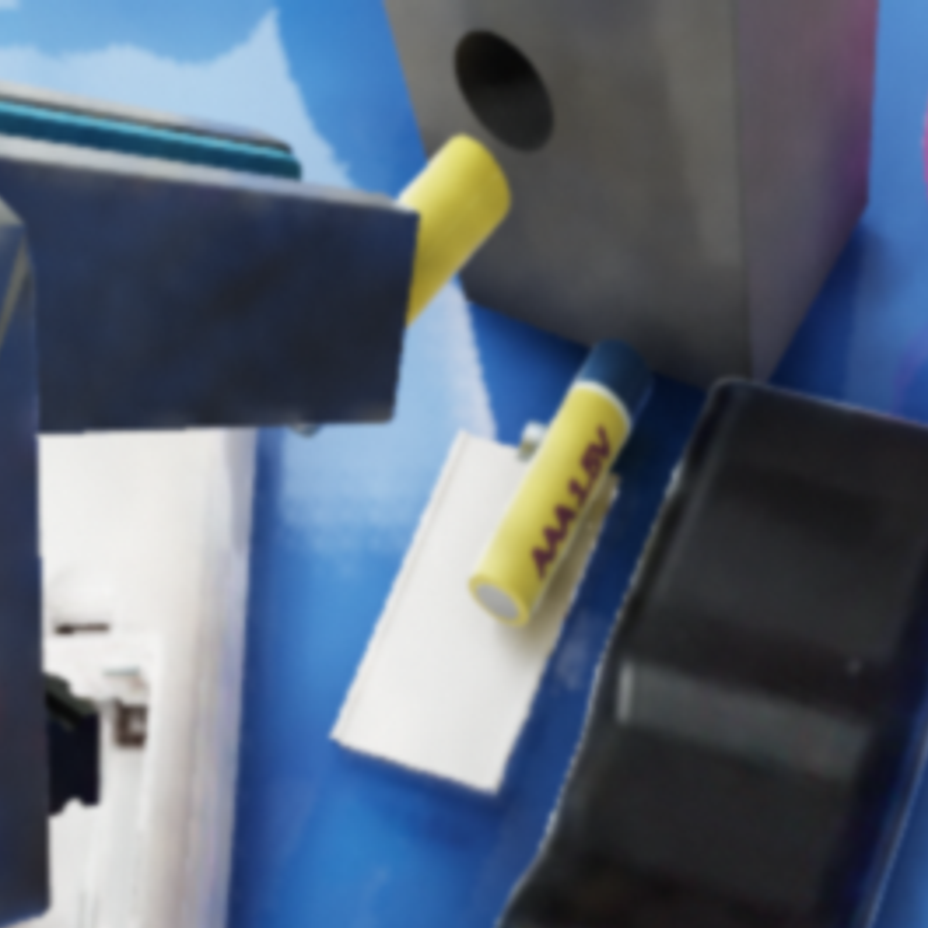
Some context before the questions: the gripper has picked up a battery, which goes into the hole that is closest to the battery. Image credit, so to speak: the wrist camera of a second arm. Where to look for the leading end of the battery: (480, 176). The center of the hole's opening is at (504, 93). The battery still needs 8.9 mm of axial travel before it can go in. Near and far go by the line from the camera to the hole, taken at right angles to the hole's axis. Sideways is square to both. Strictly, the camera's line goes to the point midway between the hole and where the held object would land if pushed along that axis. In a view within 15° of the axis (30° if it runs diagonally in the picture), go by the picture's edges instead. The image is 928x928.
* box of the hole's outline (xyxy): [454, 30, 553, 151]
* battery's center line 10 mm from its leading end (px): (436, 226)
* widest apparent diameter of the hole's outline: 137 px
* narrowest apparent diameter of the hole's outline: 76 px
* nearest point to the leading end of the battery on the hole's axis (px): (471, 145)
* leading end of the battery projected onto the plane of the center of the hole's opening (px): (511, 125)

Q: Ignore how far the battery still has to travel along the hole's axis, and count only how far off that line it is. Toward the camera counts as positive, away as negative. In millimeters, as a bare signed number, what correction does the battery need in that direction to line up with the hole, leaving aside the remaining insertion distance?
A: 3.1

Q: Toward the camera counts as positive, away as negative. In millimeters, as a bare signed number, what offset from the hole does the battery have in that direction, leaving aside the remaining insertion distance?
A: -3.1

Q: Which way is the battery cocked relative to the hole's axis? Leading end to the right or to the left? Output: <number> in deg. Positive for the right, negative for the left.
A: 7

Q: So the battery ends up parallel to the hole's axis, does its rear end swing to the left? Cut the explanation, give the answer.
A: no
